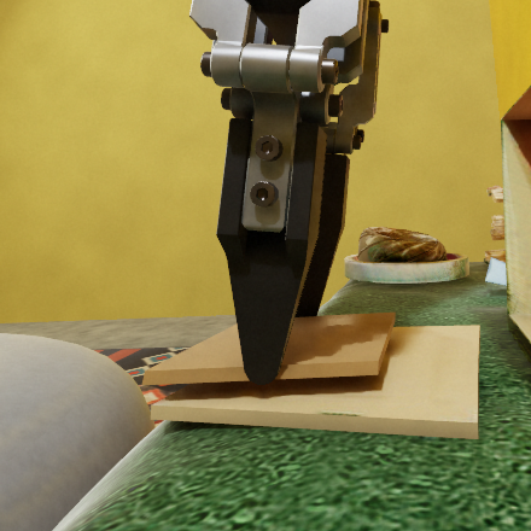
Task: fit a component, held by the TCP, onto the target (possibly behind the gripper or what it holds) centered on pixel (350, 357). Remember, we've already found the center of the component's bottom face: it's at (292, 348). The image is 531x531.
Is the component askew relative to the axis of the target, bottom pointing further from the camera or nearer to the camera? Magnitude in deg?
Further, 0.4°

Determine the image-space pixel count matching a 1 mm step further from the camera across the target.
1.1

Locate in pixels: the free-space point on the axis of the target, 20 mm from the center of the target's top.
(348, 287)

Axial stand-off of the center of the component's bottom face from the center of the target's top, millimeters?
4 mm

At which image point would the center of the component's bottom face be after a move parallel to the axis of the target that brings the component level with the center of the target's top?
(293, 364)
